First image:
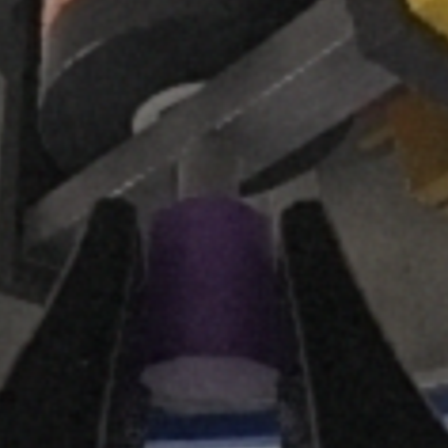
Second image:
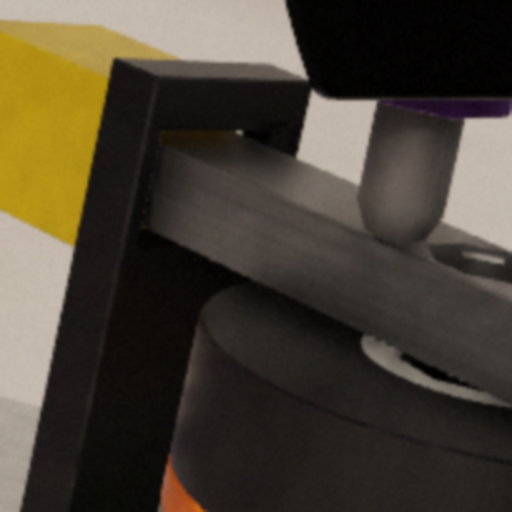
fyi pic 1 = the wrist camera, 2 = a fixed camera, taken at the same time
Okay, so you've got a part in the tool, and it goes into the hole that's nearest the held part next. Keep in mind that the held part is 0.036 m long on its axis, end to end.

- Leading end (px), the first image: [208, 144]
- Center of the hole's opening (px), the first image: [206, 172]
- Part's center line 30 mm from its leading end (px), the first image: [209, 335]
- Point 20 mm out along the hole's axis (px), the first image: [219, 289]
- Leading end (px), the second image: [395, 233]
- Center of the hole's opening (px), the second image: [488, 263]
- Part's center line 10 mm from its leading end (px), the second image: [416, 131]
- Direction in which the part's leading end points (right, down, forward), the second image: [-0.22, 0.94, 0.28]
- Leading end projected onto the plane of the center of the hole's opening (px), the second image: [393, 242]
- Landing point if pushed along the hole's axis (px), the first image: [208, 139]
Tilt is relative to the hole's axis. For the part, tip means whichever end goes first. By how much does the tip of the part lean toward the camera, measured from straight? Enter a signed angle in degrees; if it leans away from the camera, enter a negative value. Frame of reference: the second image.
-5.3°
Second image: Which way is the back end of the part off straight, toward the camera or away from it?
Toward the camera, by 5.3°.
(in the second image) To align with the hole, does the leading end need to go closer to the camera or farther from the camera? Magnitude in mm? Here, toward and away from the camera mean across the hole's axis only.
Farther, 0.4 mm
